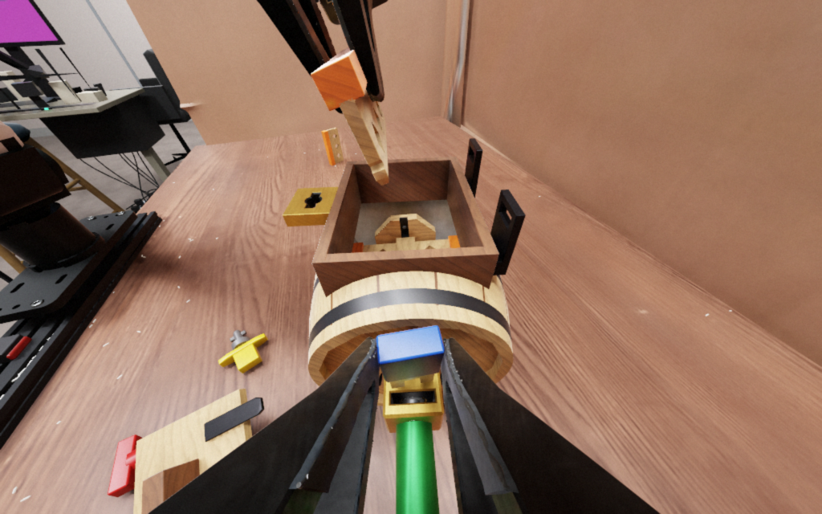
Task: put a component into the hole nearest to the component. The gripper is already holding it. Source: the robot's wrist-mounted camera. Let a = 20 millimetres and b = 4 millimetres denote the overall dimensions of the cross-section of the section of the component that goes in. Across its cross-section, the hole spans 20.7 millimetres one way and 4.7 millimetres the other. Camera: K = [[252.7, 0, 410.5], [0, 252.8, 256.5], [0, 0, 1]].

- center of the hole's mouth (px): [412, 396]
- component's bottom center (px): [412, 381]
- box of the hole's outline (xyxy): [390, 389, 436, 404]
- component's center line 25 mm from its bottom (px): [411, 366]
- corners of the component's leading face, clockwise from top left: [392, 382], [430, 374], [432, 381], [393, 388]
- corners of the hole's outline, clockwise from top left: [390, 391], [434, 389], [436, 401], [390, 404]
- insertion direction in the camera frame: [0.03, 0.73, 0.68]
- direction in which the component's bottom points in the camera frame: [0.02, 0.63, 0.77]
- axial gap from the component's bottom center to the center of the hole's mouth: 0.15 cm
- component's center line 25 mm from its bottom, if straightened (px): [410, 358]
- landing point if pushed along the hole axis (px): [412, 383]

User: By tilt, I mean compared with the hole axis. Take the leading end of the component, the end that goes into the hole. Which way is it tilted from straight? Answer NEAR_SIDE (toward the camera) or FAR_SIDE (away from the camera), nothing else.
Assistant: FAR_SIDE

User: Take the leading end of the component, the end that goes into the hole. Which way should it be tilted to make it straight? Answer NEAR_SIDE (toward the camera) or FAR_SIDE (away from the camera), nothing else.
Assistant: NEAR_SIDE

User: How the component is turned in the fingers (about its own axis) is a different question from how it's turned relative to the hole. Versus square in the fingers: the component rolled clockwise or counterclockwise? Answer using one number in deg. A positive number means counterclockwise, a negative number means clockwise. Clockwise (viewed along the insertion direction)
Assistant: +10

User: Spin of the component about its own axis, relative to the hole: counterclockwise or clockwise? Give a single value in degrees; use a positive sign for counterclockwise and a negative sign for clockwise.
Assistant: +7

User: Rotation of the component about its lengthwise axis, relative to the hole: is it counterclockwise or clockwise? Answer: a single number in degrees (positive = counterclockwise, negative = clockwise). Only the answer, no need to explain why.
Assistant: +7

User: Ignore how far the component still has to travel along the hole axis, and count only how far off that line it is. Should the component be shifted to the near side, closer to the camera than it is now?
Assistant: Yes
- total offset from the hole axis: 0.62 cm
